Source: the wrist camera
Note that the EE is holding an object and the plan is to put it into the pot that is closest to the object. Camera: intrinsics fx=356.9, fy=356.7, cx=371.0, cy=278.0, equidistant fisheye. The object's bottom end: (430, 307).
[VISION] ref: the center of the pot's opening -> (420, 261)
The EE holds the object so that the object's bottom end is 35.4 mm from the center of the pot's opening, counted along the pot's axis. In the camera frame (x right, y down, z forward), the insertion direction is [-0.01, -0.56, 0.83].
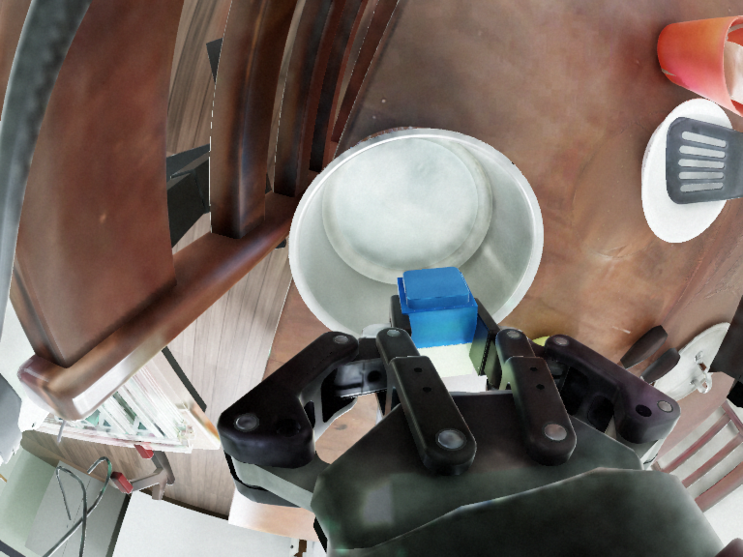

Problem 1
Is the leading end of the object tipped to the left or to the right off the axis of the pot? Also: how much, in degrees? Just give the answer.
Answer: 2 degrees left

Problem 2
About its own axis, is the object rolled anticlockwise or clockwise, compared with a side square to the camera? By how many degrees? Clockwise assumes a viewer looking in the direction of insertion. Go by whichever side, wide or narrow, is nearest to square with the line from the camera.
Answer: 12 degrees clockwise

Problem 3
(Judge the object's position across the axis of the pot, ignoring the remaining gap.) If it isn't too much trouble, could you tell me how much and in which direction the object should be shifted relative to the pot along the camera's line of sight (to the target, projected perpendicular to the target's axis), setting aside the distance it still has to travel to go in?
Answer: 6 mm toward the camera

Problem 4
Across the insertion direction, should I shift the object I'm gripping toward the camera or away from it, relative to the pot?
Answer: I should shift it toward the camera.

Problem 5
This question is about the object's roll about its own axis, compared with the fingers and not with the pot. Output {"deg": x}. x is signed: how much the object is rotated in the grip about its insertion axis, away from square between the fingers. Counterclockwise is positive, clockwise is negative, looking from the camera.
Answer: {"deg": 8}

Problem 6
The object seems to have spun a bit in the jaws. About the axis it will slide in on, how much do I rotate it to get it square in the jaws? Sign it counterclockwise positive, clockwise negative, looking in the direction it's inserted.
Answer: -8°

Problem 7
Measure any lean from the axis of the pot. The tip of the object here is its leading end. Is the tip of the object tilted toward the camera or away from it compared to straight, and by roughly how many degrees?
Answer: Away from the camera, 6°

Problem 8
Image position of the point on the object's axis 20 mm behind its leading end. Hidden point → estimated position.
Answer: (436, 330)

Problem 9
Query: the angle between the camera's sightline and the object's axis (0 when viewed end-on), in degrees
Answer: 34

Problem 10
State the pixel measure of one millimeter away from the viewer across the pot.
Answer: 1.5

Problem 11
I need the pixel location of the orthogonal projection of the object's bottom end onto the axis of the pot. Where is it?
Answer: (429, 298)

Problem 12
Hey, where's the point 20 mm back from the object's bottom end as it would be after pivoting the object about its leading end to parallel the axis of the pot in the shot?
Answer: (435, 334)

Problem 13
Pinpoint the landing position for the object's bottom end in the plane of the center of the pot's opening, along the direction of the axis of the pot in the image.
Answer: (421, 270)
